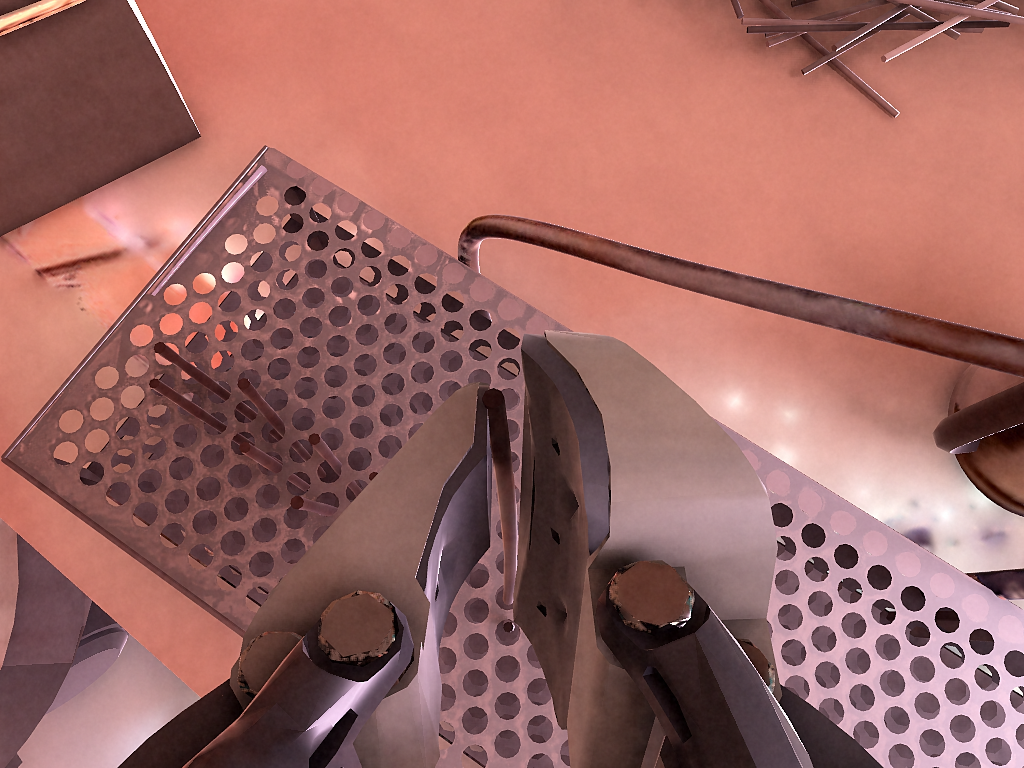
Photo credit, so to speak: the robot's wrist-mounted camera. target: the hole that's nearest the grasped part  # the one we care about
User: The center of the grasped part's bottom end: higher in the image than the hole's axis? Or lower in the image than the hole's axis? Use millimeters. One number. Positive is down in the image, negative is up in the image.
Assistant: 2
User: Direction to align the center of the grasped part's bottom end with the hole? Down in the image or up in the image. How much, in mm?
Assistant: 2 mm up
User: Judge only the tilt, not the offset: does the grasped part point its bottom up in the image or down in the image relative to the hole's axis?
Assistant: down
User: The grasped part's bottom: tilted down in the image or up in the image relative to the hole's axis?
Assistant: down
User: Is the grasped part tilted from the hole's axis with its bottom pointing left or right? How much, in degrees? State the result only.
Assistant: 1 deg right
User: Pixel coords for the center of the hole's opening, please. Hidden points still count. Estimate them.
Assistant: (507, 597)
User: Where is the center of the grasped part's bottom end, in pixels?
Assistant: (508, 599)
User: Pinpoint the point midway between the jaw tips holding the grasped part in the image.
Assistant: (500, 395)
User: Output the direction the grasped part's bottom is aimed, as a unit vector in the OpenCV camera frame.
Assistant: [0.01, 0.47, 0.88]
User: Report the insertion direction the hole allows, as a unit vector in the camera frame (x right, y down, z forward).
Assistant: [-0.01, 0.27, 0.96]
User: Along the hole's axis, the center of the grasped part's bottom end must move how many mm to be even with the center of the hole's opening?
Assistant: Can't tell exactly from nearly end-on: about 38 to 65 mm. A side view would settle it.
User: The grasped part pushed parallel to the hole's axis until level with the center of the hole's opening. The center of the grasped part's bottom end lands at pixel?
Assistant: (507, 602)
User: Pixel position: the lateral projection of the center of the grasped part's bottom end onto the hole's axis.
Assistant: (508, 593)
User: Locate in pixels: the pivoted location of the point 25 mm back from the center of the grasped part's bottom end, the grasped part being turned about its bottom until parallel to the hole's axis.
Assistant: (508, 597)
